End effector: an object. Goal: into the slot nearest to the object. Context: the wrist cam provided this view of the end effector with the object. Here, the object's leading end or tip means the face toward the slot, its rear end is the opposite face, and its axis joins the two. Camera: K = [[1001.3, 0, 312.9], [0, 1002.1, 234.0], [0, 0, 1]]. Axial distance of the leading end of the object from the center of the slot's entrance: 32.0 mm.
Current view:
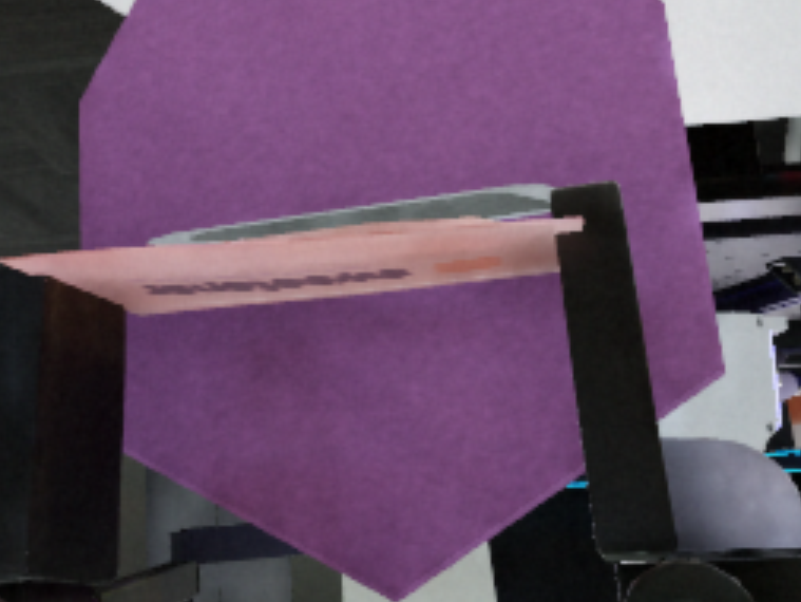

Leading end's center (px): (344, 294)
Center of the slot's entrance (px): (364, 221)
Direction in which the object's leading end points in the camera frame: [0.27, 0.23, 0.94]
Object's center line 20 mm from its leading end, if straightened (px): (305, 267)
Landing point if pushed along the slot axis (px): (388, 325)

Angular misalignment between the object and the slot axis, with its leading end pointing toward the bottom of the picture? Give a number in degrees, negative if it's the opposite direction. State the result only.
0.9

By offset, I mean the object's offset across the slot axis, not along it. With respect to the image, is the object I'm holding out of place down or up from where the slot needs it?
down
